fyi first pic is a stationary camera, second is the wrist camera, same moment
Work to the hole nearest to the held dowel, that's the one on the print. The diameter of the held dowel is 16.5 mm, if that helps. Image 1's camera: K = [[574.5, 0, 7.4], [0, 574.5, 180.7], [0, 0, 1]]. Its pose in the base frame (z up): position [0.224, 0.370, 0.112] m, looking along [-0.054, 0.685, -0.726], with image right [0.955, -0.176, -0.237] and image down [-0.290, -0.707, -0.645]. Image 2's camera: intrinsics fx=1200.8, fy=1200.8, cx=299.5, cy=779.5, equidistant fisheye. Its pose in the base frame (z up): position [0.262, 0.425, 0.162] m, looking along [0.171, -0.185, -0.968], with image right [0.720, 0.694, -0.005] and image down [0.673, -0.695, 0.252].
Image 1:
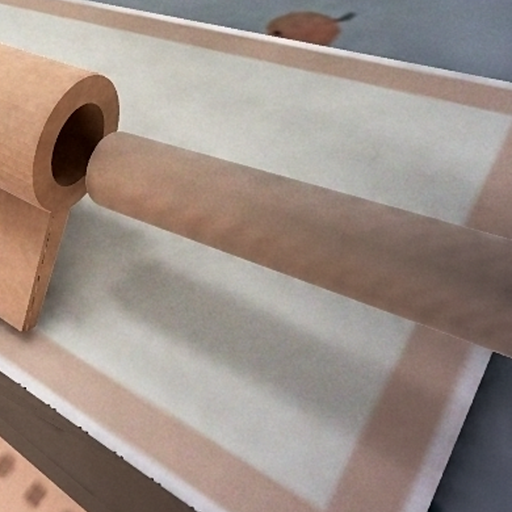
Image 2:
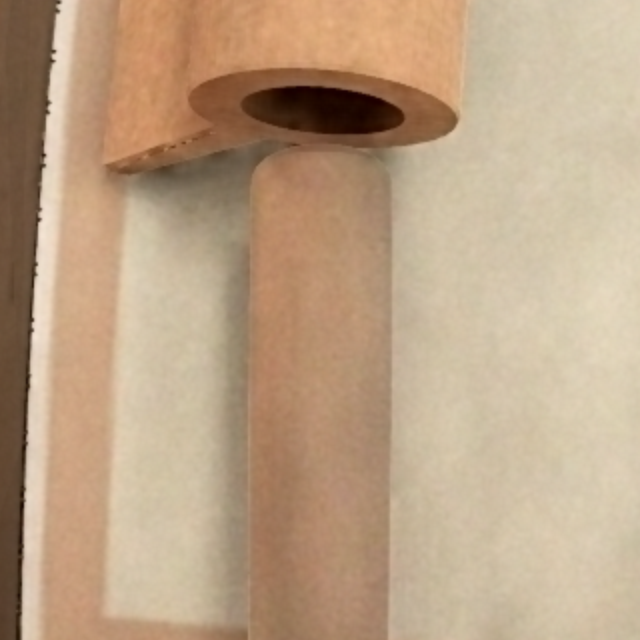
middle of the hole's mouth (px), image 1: [78, 145]
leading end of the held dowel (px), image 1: [95, 163]
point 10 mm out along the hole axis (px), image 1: [118, 161]
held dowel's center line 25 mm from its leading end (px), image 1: [208, 200]
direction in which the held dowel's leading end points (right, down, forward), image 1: [-0.78, -0.30, 0.55]
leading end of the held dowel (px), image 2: [322, 149]
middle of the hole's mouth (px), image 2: [322, 111]
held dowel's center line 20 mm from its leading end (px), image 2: [321, 310]
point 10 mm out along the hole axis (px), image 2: [315, 192]
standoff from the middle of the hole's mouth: 3.5 mm
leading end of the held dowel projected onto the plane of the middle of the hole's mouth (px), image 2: [324, 122]
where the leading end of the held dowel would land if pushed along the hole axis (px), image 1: [82, 158]
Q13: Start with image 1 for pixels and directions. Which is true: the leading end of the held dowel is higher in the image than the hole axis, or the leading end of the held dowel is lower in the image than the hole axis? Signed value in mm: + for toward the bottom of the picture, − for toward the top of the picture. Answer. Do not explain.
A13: 2.2
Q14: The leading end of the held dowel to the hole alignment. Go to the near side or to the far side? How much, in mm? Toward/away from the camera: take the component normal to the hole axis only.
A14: 3.7 mm to the near side
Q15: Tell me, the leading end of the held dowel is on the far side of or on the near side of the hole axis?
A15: far side
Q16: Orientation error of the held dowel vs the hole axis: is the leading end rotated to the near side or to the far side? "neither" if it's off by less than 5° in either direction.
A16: neither
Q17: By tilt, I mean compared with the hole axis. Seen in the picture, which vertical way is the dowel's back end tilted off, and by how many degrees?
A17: Up, 4°
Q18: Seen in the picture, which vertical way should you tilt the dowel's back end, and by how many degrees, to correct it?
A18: Down, 4°
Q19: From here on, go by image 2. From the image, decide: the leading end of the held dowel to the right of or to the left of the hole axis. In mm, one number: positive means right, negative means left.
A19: 0.3
